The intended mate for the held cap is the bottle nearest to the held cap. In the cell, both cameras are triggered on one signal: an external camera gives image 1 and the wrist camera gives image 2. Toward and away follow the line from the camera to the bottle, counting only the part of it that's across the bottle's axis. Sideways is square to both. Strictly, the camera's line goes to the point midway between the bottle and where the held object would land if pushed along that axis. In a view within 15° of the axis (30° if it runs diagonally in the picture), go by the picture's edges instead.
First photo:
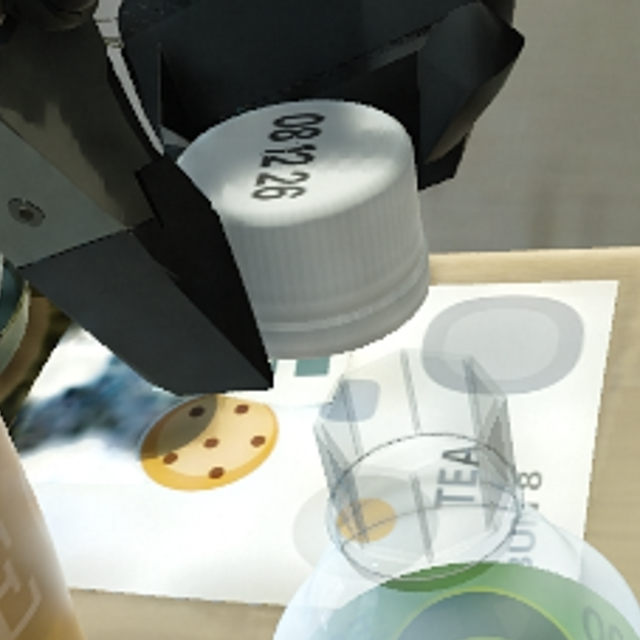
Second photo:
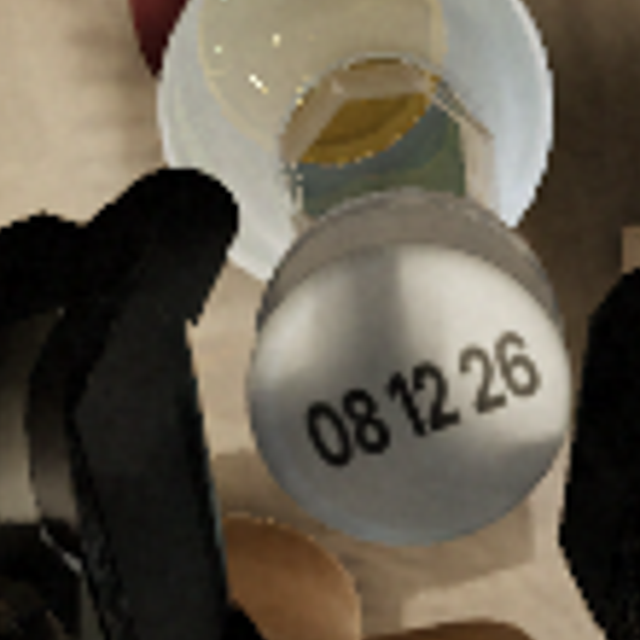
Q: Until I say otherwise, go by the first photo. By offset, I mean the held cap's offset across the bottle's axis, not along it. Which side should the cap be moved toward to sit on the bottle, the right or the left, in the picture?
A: right
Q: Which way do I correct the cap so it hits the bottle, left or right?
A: right
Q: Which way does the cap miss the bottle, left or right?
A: left
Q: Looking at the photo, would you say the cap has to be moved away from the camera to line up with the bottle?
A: No
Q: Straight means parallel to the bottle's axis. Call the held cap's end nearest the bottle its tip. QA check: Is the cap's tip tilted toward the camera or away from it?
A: The tip is tilted 5° toward the camera.
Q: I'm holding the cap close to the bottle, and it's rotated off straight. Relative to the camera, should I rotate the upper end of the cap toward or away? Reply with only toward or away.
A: toward
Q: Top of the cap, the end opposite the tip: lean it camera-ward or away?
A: Camera-ward
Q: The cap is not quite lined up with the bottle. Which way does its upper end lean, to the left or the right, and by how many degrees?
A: To the right, 4°
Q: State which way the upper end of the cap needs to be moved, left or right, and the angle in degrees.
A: Left, 4 degrees
